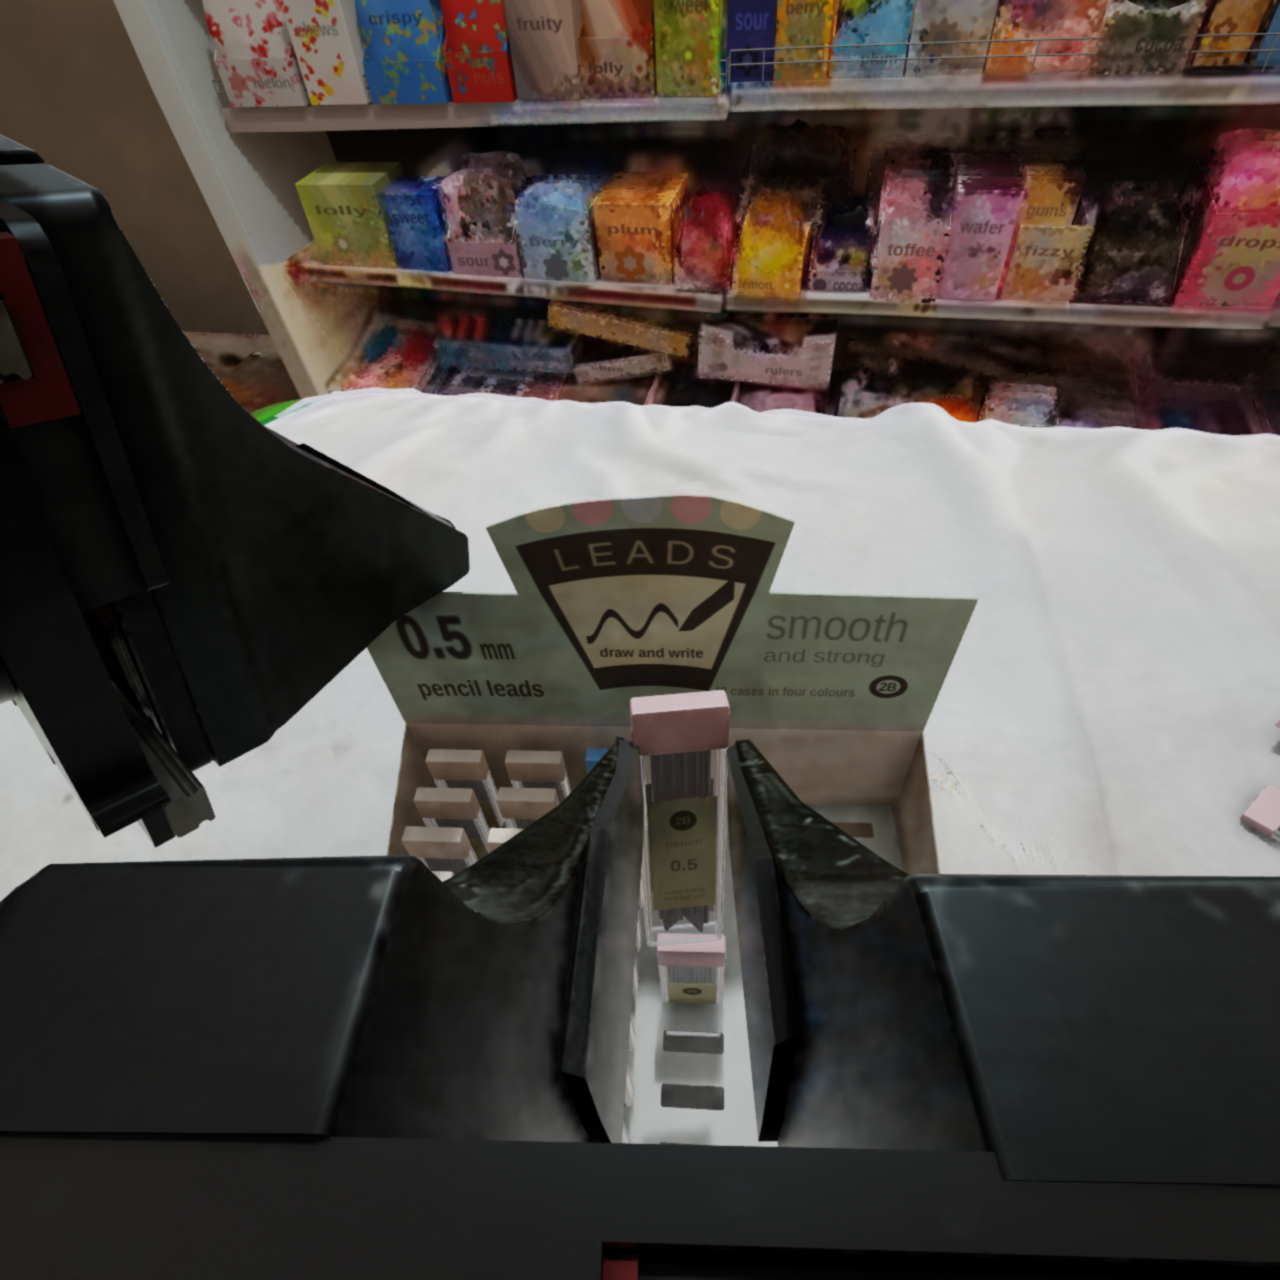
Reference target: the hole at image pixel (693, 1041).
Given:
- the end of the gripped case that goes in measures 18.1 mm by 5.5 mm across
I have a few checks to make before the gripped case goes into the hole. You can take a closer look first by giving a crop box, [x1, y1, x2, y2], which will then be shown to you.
[410, 760, 870, 1220]
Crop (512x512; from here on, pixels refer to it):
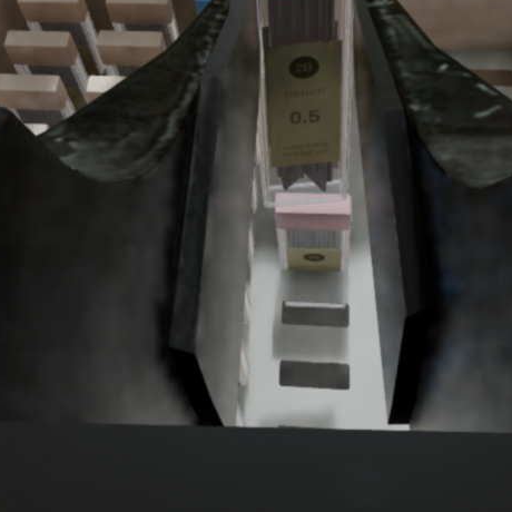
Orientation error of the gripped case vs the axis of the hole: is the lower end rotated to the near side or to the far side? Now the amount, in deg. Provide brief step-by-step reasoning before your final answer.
If it were straight, the gripped case would be seen about 22° from end-on
It's seen about 33° from end-on
Its tail end leans 33 - 22 = 11° to the far side, so its lower end points to the near side
=> 11° to the near side
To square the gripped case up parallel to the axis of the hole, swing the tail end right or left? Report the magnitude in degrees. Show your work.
Lower end at (304, 194)
50 mm back along its center line: (301, 32)
If it were straight, that would be at (299, 79)
The difference has a component of 3.4 px right
At about 5.61 px/mm, that's 3.4 / 5.61 = 0.6 mm
Its tail end leans asin(0.6 / 50) = 1° that way, so its lower end points left
=> 1° left
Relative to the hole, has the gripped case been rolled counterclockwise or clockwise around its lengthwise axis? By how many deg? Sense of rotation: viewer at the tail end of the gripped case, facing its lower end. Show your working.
Across its lower end, its midline runs from (263, 198) to (345, 190)
Matched to the hole, that would run from (263, 192) to (346, 196)
So it's rolled about 9° counterclockwise
=> 9° counterclockwise
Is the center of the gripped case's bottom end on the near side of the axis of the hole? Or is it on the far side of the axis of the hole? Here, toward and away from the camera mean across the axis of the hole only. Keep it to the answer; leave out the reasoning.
far side
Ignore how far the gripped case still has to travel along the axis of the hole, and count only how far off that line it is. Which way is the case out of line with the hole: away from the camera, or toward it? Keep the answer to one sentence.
It is out of line away from the camera.
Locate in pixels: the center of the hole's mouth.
(315, 313)
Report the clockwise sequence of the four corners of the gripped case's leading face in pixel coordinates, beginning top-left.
(262, 187), (343, 179), (348, 201), (264, 209)
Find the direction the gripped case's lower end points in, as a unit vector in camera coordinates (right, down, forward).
[0.04, 0.81, 0.58]
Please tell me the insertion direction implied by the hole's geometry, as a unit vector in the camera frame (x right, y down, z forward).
[0.06, 0.68, 0.73]
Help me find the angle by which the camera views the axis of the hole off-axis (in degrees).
15
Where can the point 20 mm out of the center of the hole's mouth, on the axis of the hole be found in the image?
(314, 289)
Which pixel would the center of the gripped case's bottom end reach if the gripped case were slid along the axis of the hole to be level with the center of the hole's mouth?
(308, 282)
